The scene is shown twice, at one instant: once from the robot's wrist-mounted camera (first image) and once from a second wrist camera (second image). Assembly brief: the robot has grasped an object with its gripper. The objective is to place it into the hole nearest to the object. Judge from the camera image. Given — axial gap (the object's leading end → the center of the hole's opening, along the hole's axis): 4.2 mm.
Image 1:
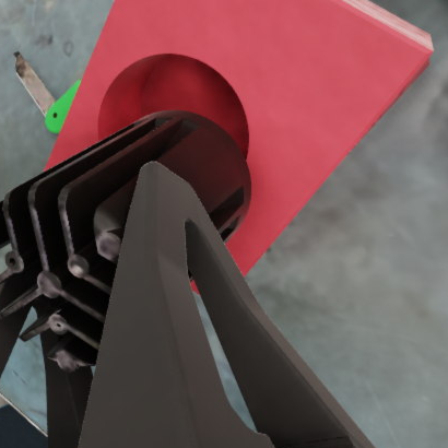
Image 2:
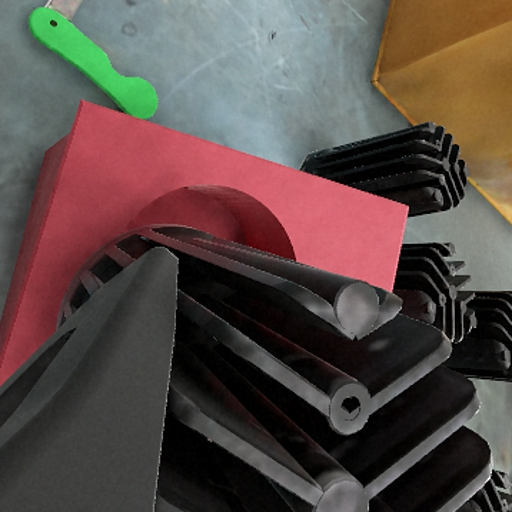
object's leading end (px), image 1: (176, 184)
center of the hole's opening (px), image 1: (167, 137)
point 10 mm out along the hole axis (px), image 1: (155, 145)
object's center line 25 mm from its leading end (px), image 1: (145, 209)
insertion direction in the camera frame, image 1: [0.50, -0.38, 0.78]
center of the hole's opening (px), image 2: (207, 285)
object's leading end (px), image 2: (162, 324)
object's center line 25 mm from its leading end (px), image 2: (191, 355)
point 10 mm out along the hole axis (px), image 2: (219, 292)
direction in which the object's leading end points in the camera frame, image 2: [-0.34, 0.07, 0.94]
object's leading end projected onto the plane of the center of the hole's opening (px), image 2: (158, 320)
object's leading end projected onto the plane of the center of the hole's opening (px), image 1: (180, 181)
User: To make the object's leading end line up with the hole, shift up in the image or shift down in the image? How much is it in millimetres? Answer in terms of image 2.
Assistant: 8.2 mm up
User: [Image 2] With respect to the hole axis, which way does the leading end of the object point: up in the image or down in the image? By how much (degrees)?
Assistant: 0°
